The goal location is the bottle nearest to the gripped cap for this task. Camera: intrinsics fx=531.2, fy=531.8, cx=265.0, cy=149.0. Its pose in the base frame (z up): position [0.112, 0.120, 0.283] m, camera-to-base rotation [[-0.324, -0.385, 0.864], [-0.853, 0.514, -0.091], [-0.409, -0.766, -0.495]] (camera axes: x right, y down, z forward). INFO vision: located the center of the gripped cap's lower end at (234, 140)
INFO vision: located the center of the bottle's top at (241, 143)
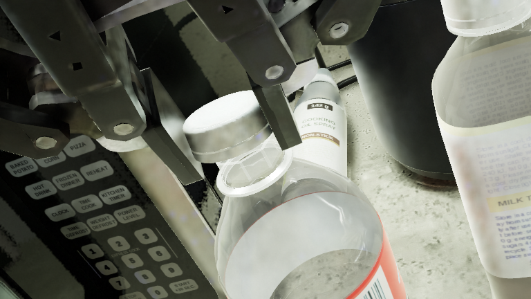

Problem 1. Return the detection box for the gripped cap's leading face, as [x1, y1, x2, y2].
[195, 118, 275, 164]

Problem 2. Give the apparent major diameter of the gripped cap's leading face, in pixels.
87

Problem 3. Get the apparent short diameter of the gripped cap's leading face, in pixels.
30

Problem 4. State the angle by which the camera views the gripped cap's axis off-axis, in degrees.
70

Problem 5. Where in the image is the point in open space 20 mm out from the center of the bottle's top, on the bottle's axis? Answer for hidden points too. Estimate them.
(214, 95)

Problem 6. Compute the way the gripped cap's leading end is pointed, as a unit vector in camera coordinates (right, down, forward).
[0.36, 0.85, 0.39]

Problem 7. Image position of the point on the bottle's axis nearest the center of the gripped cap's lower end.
(235, 132)

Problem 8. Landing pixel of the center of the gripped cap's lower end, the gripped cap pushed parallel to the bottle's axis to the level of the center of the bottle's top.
(241, 151)

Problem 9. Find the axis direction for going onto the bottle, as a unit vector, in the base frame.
[0.00, 0.00, -1.00]

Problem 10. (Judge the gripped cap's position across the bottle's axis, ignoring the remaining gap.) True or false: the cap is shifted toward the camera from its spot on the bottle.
True

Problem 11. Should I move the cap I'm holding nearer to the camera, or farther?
I should move it farther.

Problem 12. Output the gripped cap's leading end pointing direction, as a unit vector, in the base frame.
[-0.11, 0.10, -0.99]

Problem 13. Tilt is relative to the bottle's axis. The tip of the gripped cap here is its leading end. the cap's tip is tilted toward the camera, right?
yes

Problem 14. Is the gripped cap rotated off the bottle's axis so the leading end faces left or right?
Left

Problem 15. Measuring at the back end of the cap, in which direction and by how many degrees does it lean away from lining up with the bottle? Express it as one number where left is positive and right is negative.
-5°

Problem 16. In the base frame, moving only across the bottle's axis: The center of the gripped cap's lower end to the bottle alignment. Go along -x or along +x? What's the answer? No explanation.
+x

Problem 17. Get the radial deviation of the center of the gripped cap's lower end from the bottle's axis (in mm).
4.8
